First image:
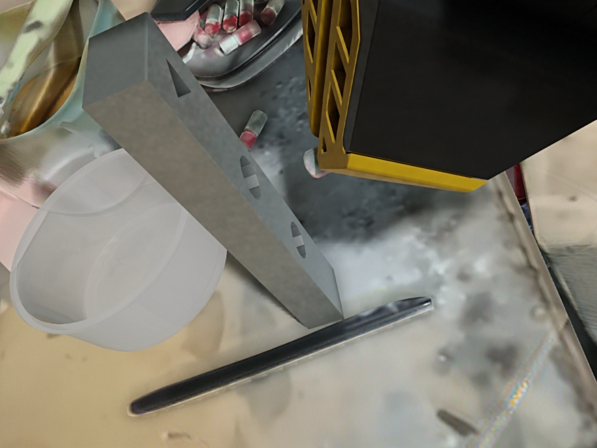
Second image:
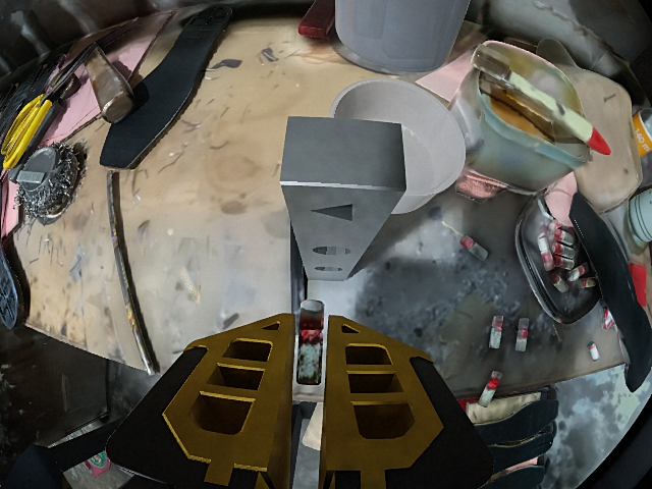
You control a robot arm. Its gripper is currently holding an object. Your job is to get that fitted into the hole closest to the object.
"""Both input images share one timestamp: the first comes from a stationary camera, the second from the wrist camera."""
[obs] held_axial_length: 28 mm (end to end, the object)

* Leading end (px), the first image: [309, 166]
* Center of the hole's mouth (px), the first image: [250, 177]
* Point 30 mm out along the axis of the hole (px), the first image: [344, 142]
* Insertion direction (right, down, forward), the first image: [-0.92, 0.32, 0.21]
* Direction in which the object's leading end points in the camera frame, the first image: [-0.85, 0.40, 0.35]
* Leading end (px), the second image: [312, 301]
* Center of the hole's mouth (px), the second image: [331, 251]
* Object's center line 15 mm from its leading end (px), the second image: [310, 345]
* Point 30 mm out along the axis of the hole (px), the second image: [328, 334]
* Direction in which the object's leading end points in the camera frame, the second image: [0.04, -0.91, 0.41]
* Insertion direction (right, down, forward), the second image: [0.04, -0.97, 0.24]
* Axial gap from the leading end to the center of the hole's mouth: 19 mm
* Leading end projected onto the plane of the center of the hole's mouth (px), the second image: [315, 248]
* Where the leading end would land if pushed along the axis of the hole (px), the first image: [249, 188]

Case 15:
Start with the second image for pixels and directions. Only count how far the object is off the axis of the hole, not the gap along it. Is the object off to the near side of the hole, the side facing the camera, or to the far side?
near

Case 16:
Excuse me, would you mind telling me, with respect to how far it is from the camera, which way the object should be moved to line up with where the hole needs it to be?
Farther from the camera

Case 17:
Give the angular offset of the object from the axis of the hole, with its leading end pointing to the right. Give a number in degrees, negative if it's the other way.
0

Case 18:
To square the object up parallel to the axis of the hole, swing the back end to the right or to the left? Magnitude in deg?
0 degrees

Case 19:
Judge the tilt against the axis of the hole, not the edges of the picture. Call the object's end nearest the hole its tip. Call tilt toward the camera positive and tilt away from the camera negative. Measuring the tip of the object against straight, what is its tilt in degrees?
-10°

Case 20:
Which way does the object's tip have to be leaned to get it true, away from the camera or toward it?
Toward

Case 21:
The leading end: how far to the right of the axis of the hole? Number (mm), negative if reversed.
-6

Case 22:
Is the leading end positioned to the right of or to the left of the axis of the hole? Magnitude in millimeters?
6 mm left

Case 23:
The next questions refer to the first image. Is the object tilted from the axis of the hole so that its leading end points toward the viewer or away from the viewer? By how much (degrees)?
8 degrees away

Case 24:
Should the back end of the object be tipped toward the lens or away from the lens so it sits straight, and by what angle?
Away from the lens, 8°
